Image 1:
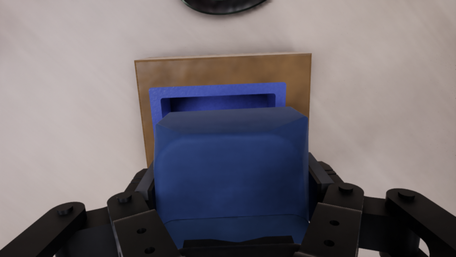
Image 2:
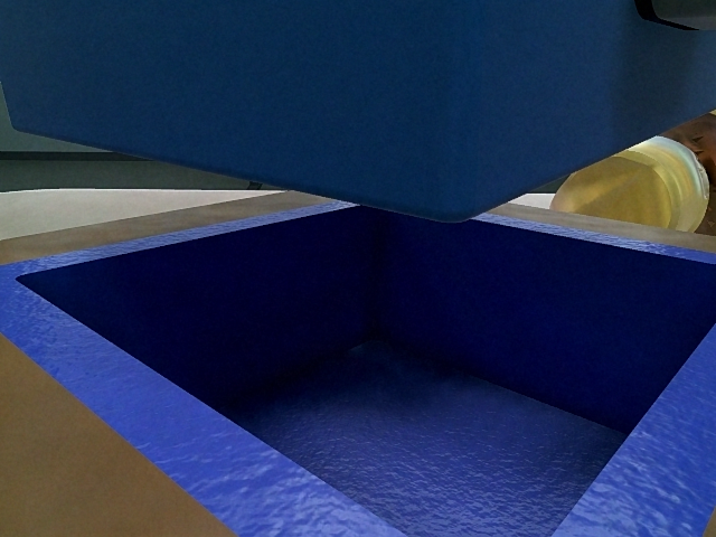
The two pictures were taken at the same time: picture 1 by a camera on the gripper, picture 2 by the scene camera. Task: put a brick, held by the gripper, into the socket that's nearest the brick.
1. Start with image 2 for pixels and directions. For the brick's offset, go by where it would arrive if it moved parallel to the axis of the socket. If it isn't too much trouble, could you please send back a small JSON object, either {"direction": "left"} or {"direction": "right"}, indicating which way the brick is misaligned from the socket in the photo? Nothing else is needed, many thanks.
{"direction": "left"}

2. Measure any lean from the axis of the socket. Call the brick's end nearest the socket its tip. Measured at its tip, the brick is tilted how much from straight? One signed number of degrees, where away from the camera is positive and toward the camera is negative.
+4°

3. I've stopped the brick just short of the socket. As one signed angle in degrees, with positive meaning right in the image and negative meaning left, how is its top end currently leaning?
-2°

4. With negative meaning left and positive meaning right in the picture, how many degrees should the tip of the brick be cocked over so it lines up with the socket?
-2°

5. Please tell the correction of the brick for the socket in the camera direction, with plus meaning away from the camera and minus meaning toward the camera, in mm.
-6.9 mm

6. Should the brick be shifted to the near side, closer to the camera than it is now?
Yes

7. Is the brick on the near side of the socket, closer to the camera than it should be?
No
